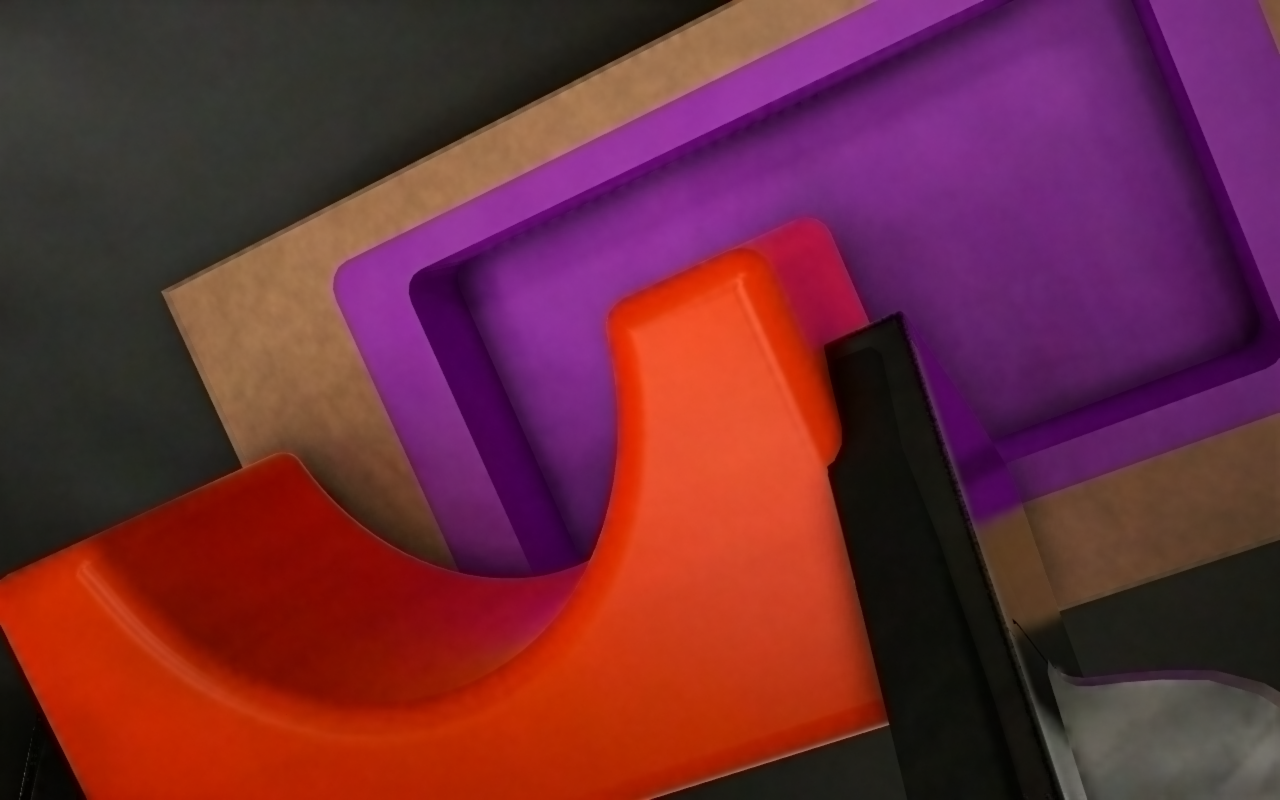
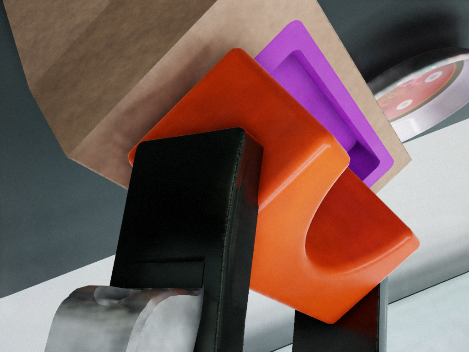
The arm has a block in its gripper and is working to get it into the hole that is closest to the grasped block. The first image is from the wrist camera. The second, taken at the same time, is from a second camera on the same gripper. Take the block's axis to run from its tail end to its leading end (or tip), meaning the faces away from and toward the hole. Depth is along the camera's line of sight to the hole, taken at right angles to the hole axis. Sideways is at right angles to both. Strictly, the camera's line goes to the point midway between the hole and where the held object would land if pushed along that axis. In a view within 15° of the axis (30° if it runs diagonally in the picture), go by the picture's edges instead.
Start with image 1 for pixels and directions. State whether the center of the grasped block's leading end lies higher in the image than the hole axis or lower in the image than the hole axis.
lower
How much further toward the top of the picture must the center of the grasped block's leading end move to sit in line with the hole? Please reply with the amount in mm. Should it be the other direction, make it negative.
+16.8
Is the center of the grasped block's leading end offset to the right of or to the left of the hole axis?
left
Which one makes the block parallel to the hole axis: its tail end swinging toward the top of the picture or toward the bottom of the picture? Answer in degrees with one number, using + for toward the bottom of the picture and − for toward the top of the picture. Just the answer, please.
-1
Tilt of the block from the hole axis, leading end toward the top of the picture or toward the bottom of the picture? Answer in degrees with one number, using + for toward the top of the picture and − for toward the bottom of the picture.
+1
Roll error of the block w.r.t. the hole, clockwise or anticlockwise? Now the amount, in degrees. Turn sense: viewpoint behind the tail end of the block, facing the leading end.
0°
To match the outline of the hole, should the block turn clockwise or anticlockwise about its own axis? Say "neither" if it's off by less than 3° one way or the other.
neither
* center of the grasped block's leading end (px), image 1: (562, 517)
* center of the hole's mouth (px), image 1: (811, 315)
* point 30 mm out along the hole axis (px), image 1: (741, 373)
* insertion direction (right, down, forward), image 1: [0.26, -0.18, 0.95]
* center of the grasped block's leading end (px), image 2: (253, 162)
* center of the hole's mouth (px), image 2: (299, 161)
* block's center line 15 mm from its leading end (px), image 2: (291, 206)
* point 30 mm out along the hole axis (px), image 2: (373, 237)
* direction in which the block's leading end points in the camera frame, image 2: [-0.50, -0.63, 0.60]
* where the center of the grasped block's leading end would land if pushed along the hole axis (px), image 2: (235, 141)
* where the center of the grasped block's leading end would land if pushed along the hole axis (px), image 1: (590, 494)
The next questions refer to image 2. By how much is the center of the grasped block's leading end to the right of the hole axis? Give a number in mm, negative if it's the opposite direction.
-8.3
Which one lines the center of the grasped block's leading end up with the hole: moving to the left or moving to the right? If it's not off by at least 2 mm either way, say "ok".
right
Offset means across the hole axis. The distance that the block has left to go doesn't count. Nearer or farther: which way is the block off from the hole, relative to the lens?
Nearer
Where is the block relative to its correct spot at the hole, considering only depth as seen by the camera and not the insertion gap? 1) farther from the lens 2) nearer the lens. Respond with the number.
2
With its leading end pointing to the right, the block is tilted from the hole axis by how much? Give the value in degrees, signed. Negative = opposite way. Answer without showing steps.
+1
